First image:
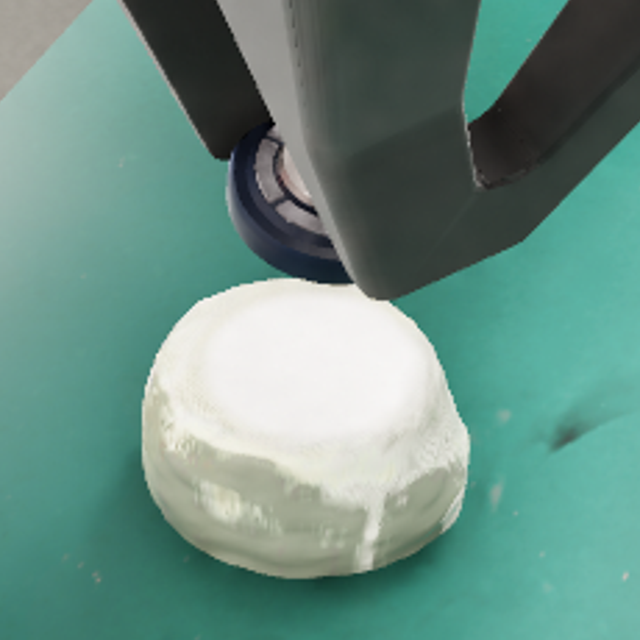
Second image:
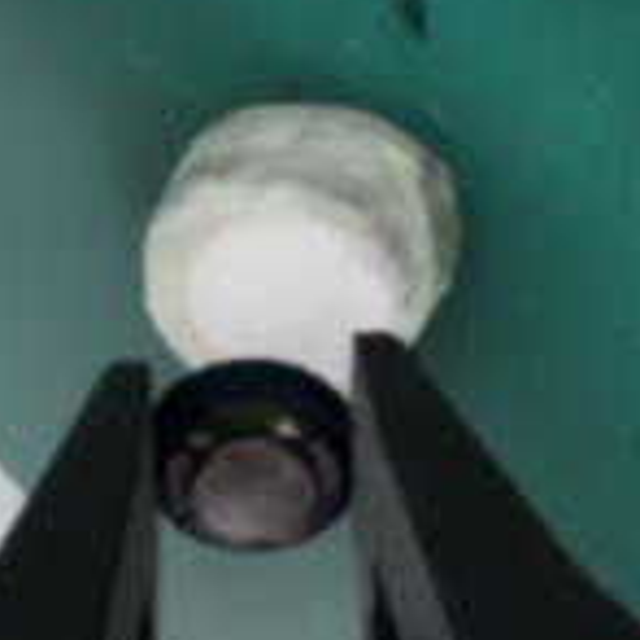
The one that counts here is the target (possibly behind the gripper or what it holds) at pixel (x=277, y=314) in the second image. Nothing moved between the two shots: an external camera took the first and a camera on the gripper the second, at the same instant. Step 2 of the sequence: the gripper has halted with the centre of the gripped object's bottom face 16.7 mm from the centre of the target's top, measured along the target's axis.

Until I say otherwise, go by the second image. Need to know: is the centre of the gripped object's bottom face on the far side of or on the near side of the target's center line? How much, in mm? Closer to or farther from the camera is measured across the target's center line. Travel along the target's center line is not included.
2.0 mm to the near side

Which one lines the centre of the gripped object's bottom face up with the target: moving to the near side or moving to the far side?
far side

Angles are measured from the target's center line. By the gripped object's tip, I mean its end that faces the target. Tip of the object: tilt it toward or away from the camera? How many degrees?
Toward, 3°

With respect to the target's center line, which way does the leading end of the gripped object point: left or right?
left

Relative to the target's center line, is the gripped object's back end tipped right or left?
right

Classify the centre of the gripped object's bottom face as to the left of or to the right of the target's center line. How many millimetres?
0.8 mm right
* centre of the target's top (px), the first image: (300, 358)
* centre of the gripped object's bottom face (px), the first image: (331, 202)
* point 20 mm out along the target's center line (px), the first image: (302, 168)
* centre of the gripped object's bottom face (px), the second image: (251, 443)
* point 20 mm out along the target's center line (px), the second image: (225, 492)
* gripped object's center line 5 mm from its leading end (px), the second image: (254, 494)
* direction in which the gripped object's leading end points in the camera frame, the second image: [0.02, -0.44, 0.90]
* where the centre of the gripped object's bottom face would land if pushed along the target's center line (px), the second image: (292, 298)
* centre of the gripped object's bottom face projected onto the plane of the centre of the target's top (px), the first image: (327, 359)
